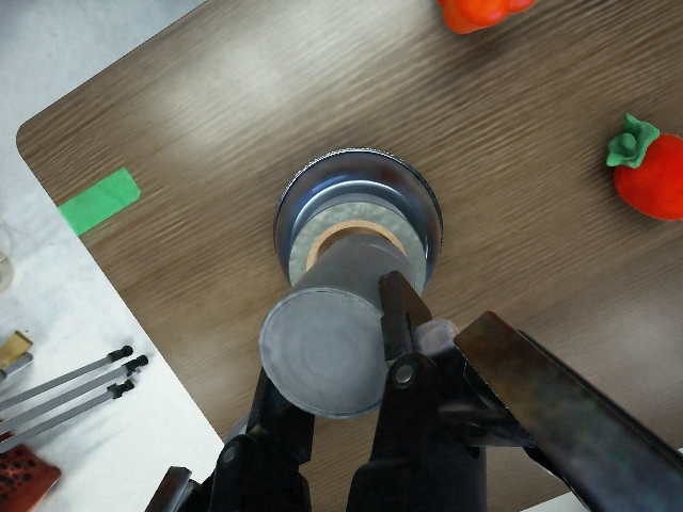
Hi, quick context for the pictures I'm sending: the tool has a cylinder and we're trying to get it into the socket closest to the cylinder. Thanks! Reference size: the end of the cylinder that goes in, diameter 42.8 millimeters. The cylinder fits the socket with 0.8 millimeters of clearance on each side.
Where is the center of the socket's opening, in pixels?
x=357, y=270

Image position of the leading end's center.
x=364, y=281

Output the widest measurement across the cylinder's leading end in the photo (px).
100 px

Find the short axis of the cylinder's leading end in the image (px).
92 px

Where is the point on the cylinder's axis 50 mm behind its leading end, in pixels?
x=338, y=334

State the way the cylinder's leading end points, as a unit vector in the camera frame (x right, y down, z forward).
[0.22, -0.28, 0.93]

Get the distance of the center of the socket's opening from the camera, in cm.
20.6 cm

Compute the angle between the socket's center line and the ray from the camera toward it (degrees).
16°

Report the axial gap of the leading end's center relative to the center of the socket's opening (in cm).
2.81 cm

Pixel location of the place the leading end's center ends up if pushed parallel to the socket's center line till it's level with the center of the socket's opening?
x=363, y=264

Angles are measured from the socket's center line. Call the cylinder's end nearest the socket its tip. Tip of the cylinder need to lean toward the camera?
No

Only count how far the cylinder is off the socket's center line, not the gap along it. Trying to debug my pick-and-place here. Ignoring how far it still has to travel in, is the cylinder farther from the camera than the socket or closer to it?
Closer

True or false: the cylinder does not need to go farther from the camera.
False

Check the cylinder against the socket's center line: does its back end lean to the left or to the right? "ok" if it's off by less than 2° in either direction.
left

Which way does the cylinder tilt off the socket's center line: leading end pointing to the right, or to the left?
right
